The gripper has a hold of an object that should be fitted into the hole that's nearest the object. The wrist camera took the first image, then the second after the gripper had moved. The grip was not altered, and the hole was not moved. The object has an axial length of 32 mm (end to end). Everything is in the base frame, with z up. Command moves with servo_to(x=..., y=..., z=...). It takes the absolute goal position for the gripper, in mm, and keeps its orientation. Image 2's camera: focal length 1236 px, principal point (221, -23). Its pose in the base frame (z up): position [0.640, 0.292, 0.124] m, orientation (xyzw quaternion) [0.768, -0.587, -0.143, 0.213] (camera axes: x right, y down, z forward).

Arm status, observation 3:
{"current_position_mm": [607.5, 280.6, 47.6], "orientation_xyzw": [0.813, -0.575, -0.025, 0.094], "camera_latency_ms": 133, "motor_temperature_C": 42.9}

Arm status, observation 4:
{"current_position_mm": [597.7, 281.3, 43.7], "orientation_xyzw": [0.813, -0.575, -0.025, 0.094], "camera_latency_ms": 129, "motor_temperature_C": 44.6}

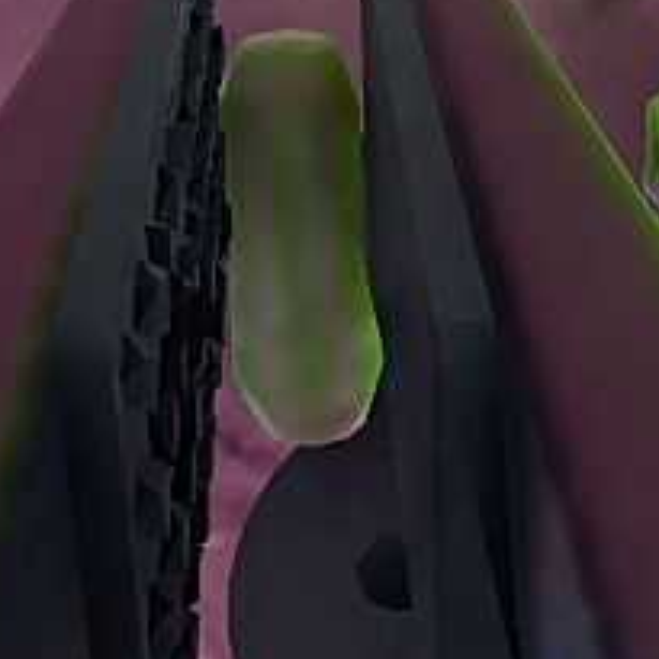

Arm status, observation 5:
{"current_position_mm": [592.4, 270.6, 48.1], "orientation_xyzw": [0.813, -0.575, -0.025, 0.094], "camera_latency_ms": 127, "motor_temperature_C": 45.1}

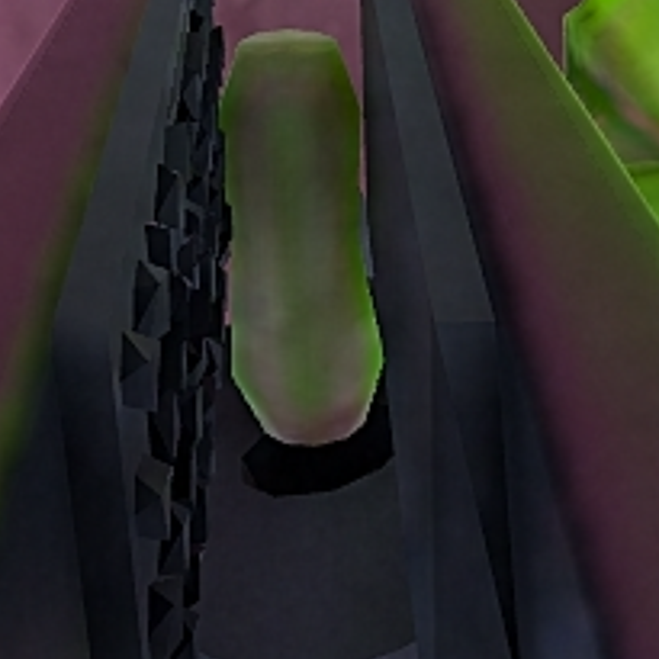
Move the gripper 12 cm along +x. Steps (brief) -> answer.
Now at [592.4, 270.6, 48.1]
Move by [120.0, 0.0, 0.0]
x: 592.4 + 120.0 = 712.4
y: 270.6 + 0.0 = 270.6
z: 48.1 + 0.0 = 48.1
=> servo_to(x=712.4, y=270.6, z=48.1)
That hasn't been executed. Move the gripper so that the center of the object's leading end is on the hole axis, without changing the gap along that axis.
servo_to(x=592.3, y=270.8, z=48.4)
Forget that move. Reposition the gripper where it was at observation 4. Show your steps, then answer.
Now at [592.4, 270.6, 48.1]
Move by [5.3, 10.7, -4.4]
x: 592.4 + 5.3 = 597.7
y: 270.6 + 10.7 = 281.3
z: 48.1 - 4.4 = 43.7
=> servo_to(x=597.7, y=281.3, z=43.7)
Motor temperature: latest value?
45.1 C
